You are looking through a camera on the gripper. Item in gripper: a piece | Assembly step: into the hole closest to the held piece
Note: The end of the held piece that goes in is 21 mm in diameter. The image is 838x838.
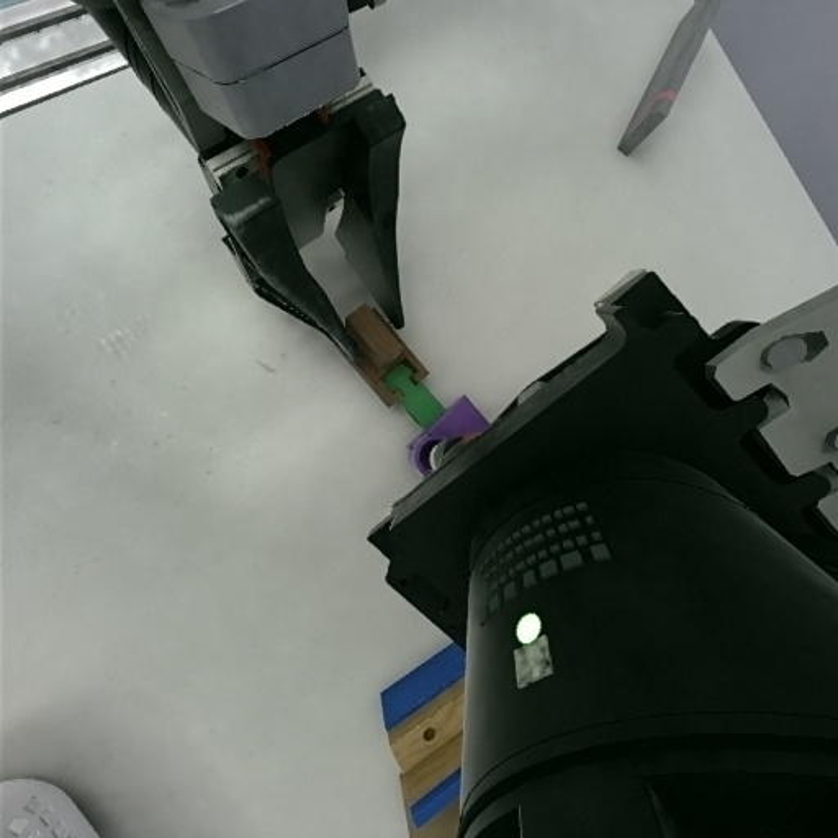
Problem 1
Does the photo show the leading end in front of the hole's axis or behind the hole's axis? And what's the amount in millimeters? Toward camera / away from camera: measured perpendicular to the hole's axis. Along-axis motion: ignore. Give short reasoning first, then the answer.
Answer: Leading end at (444, 459), hole at (437, 456)
Gap along the axis ≈ 25.9 mm
Pushed straight in, it lands at (433, 457)
Its miss has a component of 3.3 px toward the viewer
Scale that way ≈ 1.31 px/mm
Offset = 3.3 / 1.31 = 2.5 mm
Answer: 2.5 mm in front
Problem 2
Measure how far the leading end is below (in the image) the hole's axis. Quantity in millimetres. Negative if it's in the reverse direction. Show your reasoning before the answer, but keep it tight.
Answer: Leading end at (444, 459), hole at (437, 456)
Gap along the axis ≈ 25.9 mm
Pushed straight in, it lands at (433, 457)
Its miss has a component of 1.1 px toward the bottom of the picture
Scale that way ≈ 1.37 px/mm
Offset = 1.1 / 1.37 = 0.8 mm
Answer: 0.8
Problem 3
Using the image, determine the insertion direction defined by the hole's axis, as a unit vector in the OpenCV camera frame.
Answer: [-0.22, 0.06, 0.97]
